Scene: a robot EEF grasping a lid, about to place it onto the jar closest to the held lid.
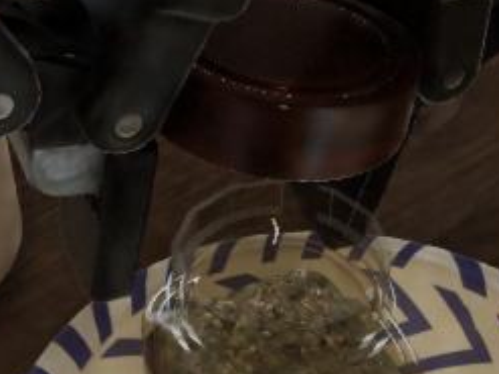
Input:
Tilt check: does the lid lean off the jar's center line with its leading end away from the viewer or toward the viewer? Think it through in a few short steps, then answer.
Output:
If it were straight, the lid would be seen about 55° from end-on
It's seen about 60° from end-on
Its upper end leans 60 - 55 = 5° away from the viewer, so its leading end points toward the viewer
Answer: Toward

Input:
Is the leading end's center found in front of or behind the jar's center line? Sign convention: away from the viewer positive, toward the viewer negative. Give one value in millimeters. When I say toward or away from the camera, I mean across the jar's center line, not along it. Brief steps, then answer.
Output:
Leading end at (273, 104), jar at (281, 248)
Gap along the axis ≈ 24.3 mm
Pushed straight on, it lands at (270, 218)
Its miss has a component of 28.9 px away from the viewer
Scale that way ≈ 3.95 px/mm
Offset = 28.9 / 3.95 = 7.3 mm
Answer: 7.3

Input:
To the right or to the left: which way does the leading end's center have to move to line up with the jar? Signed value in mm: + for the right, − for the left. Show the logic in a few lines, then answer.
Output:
Leading end at (273, 104), jar at (281, 248)
Gap along the axis ≈ 24.3 mm
Pushed straight on, it lands at (270, 218)
Its miss has a component of 12.3 px to the left
Scale that way ≈ 5.82 px/mm
Offset = 12.3 / 5.82 = 2.1 mm
Answer: 2.1

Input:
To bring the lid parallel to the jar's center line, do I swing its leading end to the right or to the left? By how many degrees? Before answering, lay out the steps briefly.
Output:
Leading end at (273, 104)
10 mm back along its center line: (282, 48)
If it were straight, that would be at (274, 50)
The difference has a component of 7.9 px to the right
At about 6.56 px/mm, that's 7.9 / 6.56 = 1.2 mm
Its upper end leans asin(1.2 / 10) = 7° that way, so its leading end points to the left
Answer: 7° right

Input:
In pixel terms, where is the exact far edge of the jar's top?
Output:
(283, 178)

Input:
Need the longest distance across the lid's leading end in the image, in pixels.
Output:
270

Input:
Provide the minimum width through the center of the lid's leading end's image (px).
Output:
136

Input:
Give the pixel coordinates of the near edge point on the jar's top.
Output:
(279, 331)

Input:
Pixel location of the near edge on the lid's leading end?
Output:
(271, 181)

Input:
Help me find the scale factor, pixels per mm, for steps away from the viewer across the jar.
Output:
4.1

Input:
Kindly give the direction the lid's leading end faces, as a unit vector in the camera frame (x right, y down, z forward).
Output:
[-0.12, 0.82, 0.56]

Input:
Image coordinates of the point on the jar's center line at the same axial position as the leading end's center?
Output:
(285, 132)
